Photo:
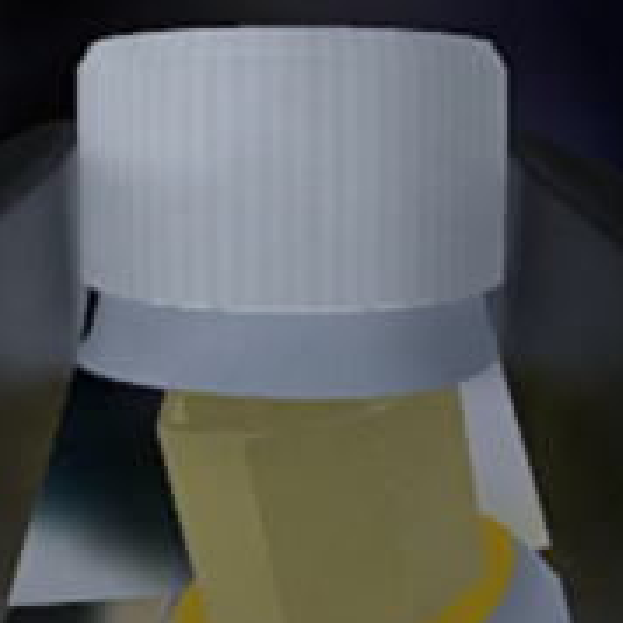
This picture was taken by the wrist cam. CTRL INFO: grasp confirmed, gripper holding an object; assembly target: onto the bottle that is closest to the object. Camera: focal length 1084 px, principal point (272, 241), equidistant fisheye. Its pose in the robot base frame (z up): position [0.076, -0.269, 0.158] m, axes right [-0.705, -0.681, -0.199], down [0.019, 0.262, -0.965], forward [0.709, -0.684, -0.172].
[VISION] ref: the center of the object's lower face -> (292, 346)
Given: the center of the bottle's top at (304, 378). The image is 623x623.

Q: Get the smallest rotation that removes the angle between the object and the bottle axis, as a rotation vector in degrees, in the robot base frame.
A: [-11, 5, 0]

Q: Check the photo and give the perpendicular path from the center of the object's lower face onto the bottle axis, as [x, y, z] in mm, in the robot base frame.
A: [8.0, -8.5, 0.0]

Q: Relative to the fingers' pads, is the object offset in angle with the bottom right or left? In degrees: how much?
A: 1° right

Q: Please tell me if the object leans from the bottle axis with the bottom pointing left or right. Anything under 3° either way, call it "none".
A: left

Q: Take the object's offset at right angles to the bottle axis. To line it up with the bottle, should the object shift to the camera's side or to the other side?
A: the other side

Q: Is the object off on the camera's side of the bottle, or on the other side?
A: the camera's side

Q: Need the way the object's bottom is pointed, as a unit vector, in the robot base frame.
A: [0.09, 0.19, -0.98]

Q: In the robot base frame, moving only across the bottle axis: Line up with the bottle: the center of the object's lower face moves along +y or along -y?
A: -y

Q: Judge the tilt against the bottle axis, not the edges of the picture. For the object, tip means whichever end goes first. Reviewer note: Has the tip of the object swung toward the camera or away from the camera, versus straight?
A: The tip has swung 4° toward the camera.

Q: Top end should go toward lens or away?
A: toward

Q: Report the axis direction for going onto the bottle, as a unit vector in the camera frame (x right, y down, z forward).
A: [0.20, 0.96, 0.17]

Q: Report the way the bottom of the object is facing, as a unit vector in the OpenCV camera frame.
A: [0.00, 0.99, 0.11]

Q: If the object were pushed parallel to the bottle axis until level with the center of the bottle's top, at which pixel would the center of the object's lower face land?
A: (306, 416)

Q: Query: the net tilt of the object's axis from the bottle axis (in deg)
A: 12
